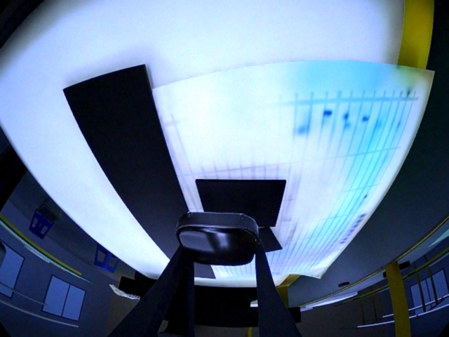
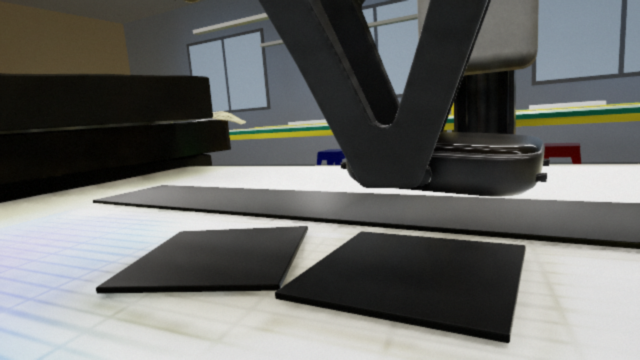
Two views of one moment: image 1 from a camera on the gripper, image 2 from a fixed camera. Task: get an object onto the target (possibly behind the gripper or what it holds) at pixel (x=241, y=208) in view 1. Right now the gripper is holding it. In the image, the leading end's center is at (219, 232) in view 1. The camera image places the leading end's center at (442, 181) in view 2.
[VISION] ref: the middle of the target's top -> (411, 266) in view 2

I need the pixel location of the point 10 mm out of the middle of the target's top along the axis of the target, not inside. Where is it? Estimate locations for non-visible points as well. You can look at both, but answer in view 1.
(241, 221)
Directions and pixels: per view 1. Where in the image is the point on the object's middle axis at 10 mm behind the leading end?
(217, 248)
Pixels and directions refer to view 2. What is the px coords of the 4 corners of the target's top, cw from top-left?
(273, 291), (361, 229), (526, 244), (511, 340)
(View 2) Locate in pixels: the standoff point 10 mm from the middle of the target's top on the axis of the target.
(409, 230)
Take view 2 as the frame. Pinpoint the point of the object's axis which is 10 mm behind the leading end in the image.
(443, 146)
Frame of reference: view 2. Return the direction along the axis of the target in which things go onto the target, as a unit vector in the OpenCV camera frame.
[0.07, 0.98, 0.16]
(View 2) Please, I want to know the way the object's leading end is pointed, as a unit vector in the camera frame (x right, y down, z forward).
[0.03, 0.98, 0.19]
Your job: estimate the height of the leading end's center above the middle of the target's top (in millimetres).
21.1 mm
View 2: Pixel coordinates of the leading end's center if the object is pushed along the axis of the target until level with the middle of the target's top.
(443, 252)
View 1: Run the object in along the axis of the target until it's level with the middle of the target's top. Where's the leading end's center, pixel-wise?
(221, 203)
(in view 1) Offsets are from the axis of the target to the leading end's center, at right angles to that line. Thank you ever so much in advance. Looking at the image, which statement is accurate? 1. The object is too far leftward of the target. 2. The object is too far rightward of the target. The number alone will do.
1
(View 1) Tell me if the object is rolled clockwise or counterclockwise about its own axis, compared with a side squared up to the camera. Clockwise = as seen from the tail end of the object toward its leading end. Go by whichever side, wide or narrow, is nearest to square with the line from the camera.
counterclockwise
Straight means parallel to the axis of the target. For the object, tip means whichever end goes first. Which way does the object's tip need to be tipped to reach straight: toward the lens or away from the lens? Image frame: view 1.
Toward the lens, by 3°.
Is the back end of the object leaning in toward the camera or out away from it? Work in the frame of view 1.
toward
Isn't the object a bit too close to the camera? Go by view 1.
Yes
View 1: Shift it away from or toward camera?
Away
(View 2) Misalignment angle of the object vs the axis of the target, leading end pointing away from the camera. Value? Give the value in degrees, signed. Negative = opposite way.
1
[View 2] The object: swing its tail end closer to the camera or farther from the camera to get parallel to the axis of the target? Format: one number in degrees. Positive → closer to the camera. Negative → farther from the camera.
-1
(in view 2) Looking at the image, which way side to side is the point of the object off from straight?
Left
